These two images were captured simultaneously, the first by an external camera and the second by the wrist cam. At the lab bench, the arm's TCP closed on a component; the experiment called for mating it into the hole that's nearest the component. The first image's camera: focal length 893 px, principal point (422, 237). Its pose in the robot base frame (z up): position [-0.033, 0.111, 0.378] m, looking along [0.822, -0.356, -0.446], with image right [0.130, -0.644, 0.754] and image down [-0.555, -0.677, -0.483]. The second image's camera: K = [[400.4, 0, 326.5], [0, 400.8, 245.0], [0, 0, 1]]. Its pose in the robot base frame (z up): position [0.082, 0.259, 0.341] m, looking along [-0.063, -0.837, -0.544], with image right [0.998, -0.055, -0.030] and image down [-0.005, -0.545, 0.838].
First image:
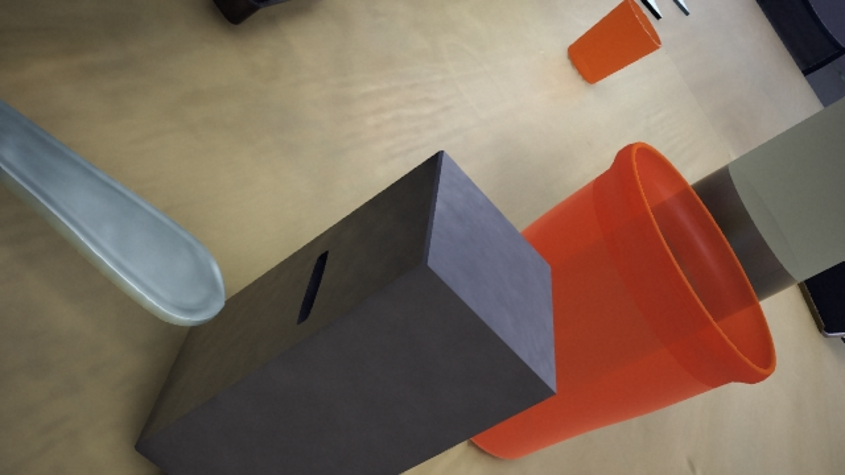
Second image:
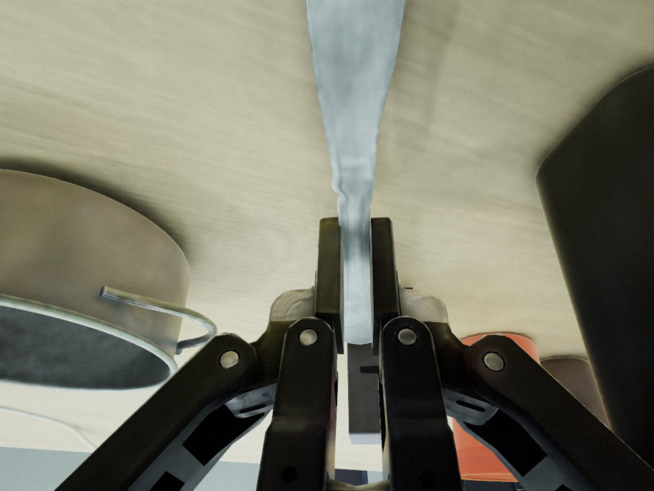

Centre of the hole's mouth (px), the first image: (313, 285)
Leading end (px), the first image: (220, 309)
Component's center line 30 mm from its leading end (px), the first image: (80, 199)
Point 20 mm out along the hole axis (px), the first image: (235, 214)
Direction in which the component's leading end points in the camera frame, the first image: [0.69, 0.63, 0.35]
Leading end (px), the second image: (359, 342)
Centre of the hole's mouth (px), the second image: (381, 369)
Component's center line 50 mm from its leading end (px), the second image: (358, 290)
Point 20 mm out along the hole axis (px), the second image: (382, 356)
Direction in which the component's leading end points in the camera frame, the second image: [0.08, 0.60, 0.80]
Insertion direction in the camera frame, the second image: [0.09, 0.54, 0.83]
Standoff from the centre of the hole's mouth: 10.7 mm
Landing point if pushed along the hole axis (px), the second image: (360, 349)
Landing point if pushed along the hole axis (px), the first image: (263, 345)
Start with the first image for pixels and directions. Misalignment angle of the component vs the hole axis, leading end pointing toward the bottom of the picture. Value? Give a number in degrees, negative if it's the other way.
-3
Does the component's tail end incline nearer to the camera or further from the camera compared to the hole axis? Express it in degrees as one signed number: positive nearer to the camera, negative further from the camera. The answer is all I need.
-3
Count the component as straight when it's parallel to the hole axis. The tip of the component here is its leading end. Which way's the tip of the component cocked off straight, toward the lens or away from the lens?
Toward
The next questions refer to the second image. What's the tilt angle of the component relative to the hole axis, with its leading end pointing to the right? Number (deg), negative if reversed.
0
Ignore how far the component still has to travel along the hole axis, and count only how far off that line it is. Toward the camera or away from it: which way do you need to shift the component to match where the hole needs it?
Toward
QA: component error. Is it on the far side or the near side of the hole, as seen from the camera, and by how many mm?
Far side, 9.8 mm
